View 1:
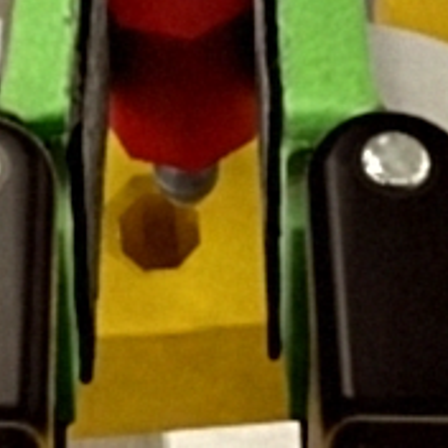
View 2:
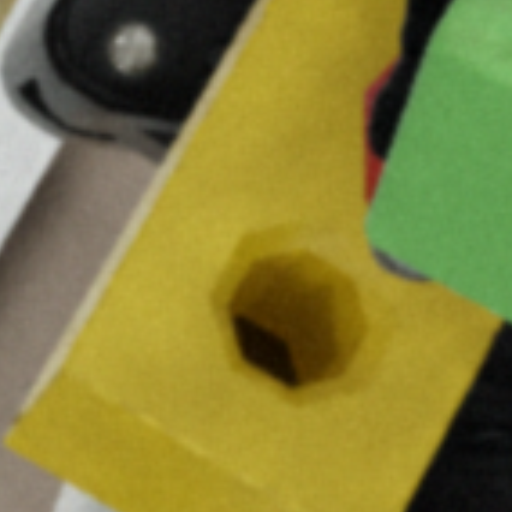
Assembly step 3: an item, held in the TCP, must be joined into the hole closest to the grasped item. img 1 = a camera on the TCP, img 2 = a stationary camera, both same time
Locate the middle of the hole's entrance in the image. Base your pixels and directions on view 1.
(158, 223)
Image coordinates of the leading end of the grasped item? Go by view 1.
(187, 192)
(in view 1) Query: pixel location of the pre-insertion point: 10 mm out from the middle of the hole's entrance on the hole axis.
(153, 169)
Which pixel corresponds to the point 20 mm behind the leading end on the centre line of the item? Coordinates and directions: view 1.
(182, 78)
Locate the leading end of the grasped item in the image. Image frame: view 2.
(397, 247)
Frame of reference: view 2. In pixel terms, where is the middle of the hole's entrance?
(303, 311)
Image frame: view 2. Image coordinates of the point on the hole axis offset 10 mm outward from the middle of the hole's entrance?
(347, 268)
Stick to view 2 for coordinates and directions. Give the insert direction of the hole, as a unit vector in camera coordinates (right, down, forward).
[-0.21, 0.25, 0.94]
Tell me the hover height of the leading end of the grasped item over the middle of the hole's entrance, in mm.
8.9 mm
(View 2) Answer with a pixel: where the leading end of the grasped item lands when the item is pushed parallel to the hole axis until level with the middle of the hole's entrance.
(356, 286)
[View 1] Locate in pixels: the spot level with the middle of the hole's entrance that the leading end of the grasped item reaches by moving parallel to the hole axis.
(190, 240)
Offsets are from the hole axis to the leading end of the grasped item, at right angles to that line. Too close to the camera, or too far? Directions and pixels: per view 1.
Too close.
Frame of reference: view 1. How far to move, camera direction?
2.3 mm away from the camera.
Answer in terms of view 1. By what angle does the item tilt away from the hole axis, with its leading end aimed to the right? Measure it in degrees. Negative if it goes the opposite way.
-1
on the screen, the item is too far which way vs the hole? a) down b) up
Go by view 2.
b
